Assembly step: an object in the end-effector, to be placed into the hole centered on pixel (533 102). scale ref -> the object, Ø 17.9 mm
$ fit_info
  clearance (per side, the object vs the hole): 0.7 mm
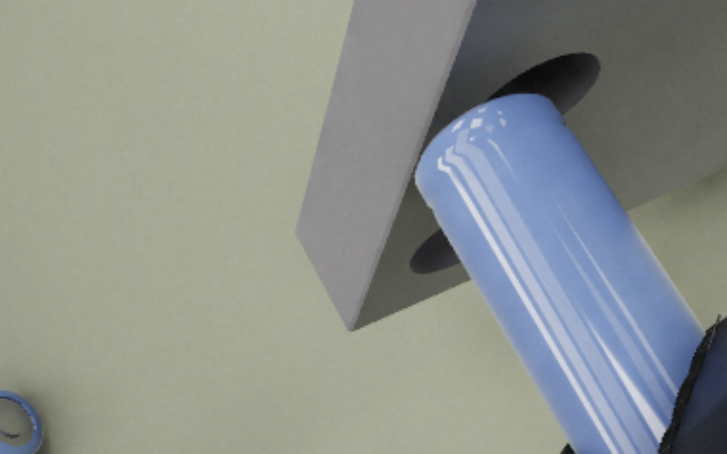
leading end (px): (482, 139)
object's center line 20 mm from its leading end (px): (572, 281)
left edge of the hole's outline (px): (466, 143)
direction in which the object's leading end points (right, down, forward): [-0.54, -0.76, 0.37]
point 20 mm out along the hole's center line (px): (616, 232)
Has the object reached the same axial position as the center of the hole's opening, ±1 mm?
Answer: no
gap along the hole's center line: 5.8 mm
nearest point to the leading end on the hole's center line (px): (557, 138)
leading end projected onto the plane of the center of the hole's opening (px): (458, 99)
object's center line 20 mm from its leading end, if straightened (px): (572, 285)
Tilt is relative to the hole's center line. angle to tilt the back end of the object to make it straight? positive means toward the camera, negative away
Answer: -3.9°
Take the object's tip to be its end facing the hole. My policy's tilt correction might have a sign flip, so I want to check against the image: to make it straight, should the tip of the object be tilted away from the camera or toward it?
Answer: The tip should be tilted toward the camera.
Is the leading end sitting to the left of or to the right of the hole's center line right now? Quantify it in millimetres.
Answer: 7.5 mm left
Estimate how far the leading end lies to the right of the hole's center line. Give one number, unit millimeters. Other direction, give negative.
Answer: -7.5
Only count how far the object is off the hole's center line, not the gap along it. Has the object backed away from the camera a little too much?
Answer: No
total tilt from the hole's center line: 3.9°
